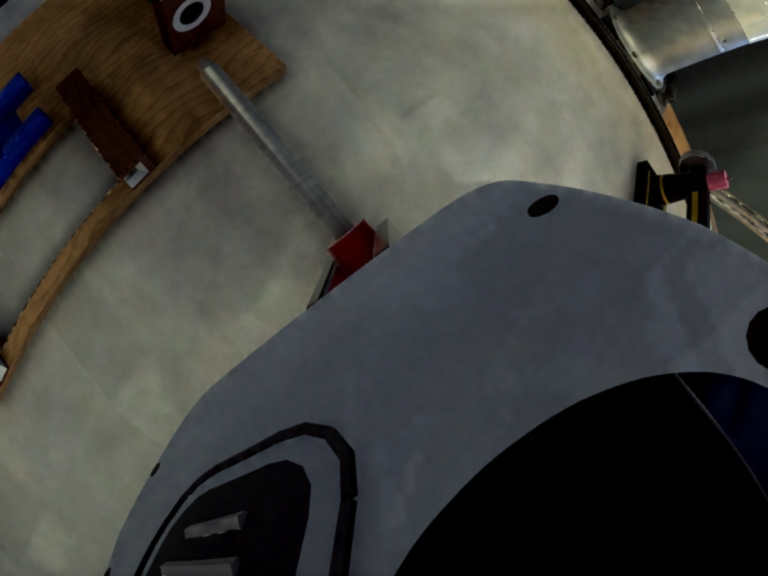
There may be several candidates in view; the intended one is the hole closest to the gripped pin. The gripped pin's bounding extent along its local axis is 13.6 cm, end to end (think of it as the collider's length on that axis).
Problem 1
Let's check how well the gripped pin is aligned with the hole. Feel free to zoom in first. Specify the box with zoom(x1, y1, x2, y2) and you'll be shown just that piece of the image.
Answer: zoom(120, 0, 280, 160)
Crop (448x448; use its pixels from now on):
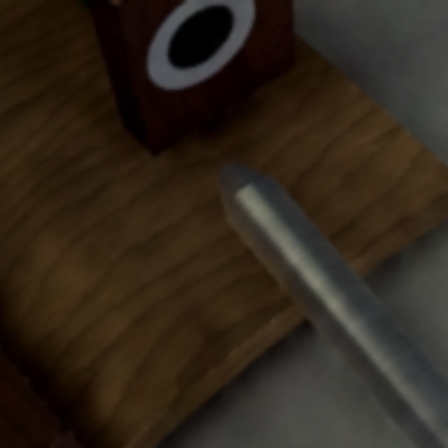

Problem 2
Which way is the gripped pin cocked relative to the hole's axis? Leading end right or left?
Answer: right

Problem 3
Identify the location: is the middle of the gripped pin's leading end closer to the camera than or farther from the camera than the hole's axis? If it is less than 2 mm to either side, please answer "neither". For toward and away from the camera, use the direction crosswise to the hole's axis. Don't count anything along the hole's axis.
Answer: closer

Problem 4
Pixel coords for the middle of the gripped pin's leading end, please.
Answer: [226, 170]

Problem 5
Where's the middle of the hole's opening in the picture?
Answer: [200, 37]

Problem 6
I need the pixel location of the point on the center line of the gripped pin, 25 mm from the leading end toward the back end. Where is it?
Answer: [314, 274]

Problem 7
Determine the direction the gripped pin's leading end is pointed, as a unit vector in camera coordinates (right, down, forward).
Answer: [-0.62, -0.74, -0.26]

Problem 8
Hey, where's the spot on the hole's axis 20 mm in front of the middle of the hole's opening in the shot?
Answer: [264, 94]

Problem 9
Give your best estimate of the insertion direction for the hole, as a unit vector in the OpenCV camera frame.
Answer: [-0.67, -0.69, -0.26]

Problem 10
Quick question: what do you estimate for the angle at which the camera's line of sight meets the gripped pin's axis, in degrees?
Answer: 55

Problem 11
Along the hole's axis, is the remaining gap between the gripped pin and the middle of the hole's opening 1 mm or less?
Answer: no

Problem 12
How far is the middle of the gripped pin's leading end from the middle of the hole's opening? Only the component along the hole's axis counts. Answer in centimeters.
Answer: 3.10 cm

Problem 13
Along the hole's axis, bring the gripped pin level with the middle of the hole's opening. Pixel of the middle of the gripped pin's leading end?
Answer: [125, 73]

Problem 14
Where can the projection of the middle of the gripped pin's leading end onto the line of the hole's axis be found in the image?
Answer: [303, 129]
